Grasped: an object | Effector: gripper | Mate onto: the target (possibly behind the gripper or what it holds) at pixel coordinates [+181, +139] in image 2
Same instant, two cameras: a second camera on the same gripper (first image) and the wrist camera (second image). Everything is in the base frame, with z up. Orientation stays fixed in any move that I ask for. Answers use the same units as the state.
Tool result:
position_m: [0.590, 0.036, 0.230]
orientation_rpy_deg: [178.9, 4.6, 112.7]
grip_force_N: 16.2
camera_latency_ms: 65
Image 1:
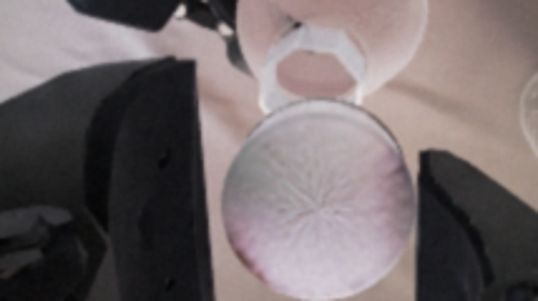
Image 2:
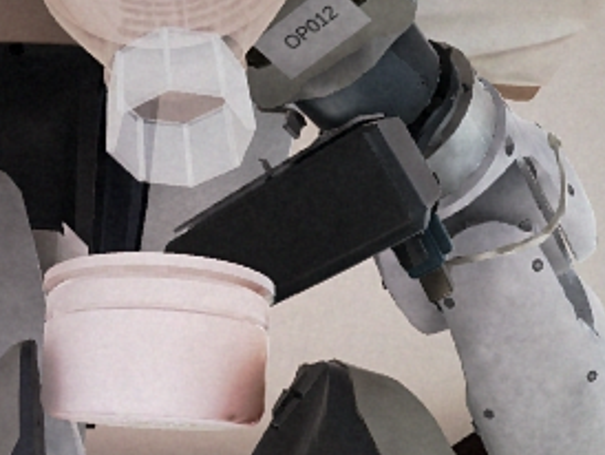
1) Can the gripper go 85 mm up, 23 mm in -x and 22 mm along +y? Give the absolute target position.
[0.567, 0.058, 0.315]
